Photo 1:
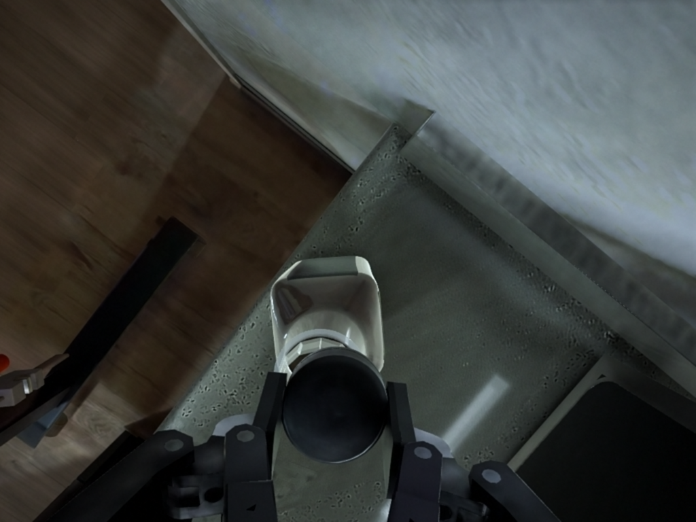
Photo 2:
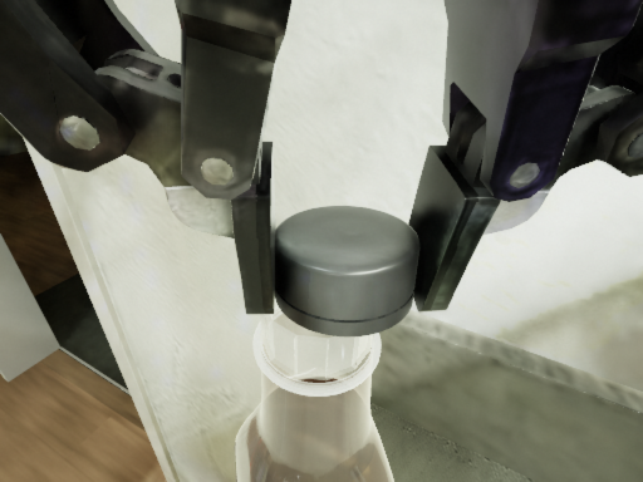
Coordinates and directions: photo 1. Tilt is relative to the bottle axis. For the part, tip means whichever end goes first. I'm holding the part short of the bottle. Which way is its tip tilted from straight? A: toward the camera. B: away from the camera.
B
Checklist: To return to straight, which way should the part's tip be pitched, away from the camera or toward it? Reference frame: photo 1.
The tip should be pitched 5° toward the camera.
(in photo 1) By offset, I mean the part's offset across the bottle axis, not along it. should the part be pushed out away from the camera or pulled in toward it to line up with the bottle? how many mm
pulled in toward the camera, 1.2 mm
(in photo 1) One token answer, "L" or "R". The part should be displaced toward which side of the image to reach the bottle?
L
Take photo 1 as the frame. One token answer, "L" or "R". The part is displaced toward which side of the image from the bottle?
R
